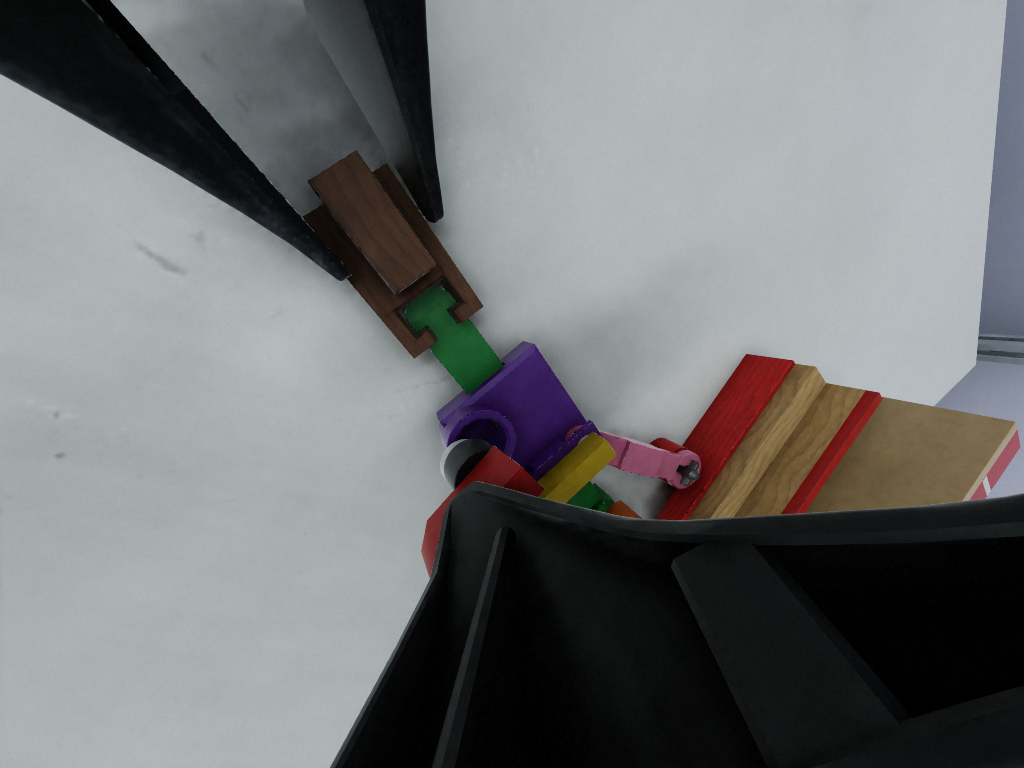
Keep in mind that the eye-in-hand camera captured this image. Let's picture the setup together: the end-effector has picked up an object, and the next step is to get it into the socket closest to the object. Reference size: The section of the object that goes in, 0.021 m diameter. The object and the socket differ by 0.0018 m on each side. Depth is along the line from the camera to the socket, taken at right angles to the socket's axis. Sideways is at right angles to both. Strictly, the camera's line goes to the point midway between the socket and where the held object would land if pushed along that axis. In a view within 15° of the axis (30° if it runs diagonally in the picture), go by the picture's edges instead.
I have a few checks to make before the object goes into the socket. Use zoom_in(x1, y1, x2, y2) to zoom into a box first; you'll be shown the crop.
zoom_in(370, 350, 550, 530)
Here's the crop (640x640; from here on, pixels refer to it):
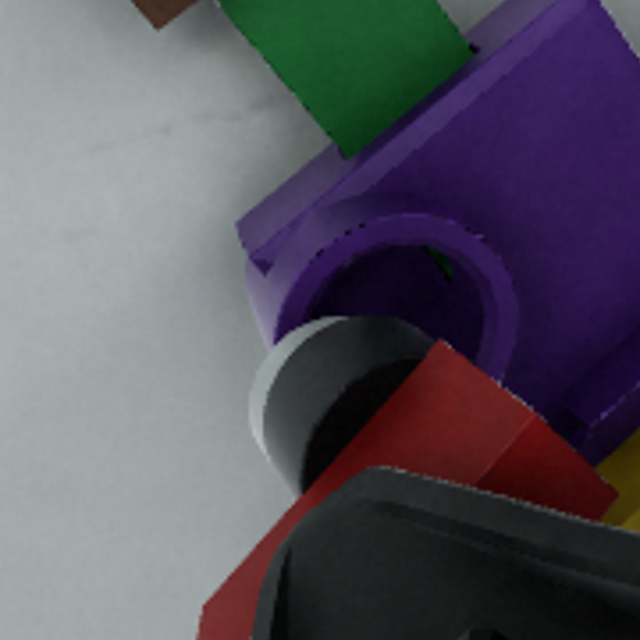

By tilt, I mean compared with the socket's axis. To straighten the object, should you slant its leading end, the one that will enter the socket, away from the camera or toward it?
toward

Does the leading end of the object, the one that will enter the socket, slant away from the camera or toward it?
away

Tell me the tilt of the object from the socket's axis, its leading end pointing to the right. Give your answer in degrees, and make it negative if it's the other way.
-8

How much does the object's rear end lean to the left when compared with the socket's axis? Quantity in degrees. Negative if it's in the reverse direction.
-8

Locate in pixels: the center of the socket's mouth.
x=401, y=335

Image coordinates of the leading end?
x=326, y=391

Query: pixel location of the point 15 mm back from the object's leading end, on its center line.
x=364, y=434

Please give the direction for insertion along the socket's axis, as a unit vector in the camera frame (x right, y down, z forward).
[-0.34, -0.23, 0.91]

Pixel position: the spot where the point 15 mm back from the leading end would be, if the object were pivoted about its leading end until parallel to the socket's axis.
x=351, y=448

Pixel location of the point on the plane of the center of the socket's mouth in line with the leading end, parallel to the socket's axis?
x=320, y=379
